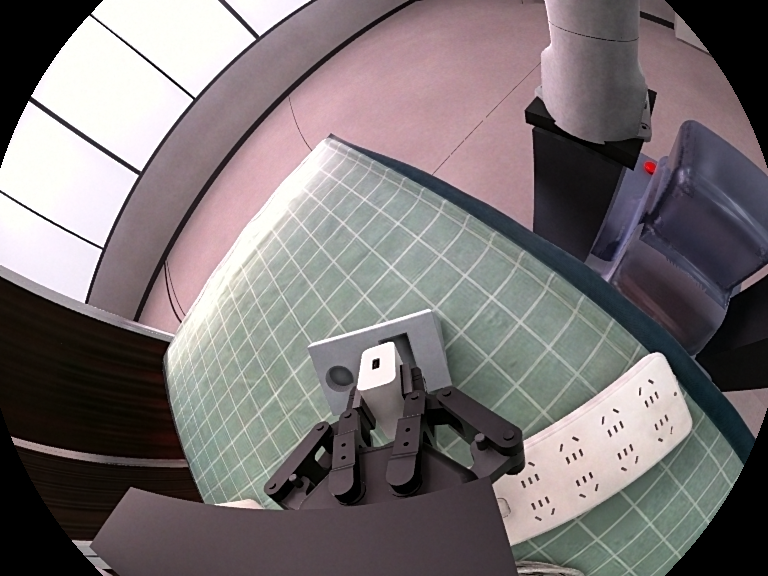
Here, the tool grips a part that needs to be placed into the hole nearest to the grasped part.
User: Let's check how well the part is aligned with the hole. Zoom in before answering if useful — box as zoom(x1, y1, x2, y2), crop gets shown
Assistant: zoom(330, 310, 450, 430)
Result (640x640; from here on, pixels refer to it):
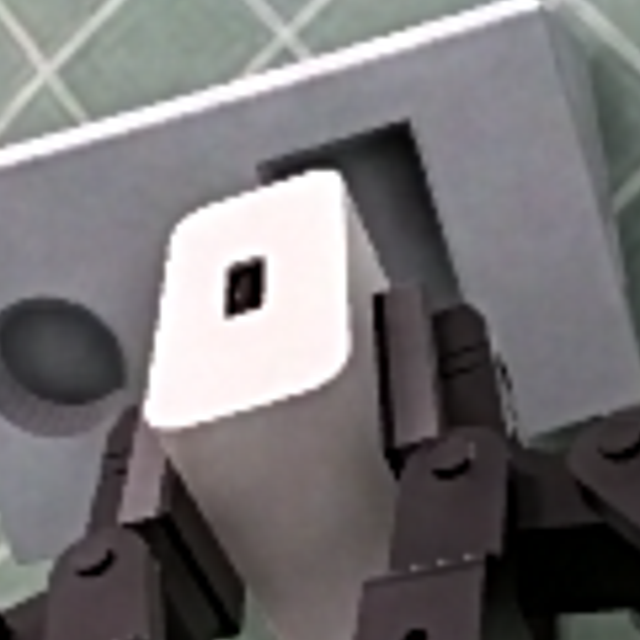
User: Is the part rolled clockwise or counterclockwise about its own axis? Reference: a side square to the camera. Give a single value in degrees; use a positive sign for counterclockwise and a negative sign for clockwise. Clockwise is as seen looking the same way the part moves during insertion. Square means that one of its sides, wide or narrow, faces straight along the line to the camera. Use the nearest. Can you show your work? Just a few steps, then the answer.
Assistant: Across its leading end, its midline runs from (251, 342) to (389, 298)
Square to the camera, that would run from (245, 322) to (393, 319)
So it's rolled about 20° counterclockwise
So: 20
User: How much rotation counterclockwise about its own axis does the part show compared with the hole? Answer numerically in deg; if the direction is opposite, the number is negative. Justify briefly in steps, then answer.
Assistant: Across its leading end, its midline runs from (251, 342) to (389, 298)
Matched to the hole, that would run from (249, 338) to (390, 303)
So it's rolled about 4° counterclockwise
So: 4
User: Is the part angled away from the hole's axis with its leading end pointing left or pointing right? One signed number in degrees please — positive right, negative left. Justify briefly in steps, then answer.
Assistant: Leading end at (319, 321)
50 mm back along its center line: (322, 552)
If it were straight, that would be at (312, 454)
The difference has a component of 8.0 px right
At about 8.45 px/mm, that's 8.0 / 8.45 = 0.9 mm
Its tail end leans asin(0.9 / 50) = 1° that way, so its leading end points left
So: -1
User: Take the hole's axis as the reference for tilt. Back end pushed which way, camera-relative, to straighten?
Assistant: Toward the camera.
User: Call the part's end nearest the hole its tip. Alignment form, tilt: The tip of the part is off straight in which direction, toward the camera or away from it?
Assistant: The tip is off straight by 17° toward the camera.
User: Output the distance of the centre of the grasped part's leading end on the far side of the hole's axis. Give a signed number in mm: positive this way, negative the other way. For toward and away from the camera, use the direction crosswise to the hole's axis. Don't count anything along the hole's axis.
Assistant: -1.2
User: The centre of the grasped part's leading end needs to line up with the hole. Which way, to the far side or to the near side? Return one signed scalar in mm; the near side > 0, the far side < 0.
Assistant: -1.2
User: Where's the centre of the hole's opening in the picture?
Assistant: (375, 281)
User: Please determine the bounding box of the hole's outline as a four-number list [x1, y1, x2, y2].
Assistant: [254, 118, 491, 434]
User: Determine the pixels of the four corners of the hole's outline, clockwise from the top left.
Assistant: (254, 163), (409, 118), (491, 391), (342, 434)
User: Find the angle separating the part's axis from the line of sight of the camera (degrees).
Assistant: 35
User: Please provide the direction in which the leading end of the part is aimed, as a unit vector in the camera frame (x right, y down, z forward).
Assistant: [0.01, -0.31, 0.95]
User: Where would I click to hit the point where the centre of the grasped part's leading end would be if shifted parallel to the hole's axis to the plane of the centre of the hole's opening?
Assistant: (321, 275)
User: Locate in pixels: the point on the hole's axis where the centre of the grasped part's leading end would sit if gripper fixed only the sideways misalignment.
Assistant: (378, 327)
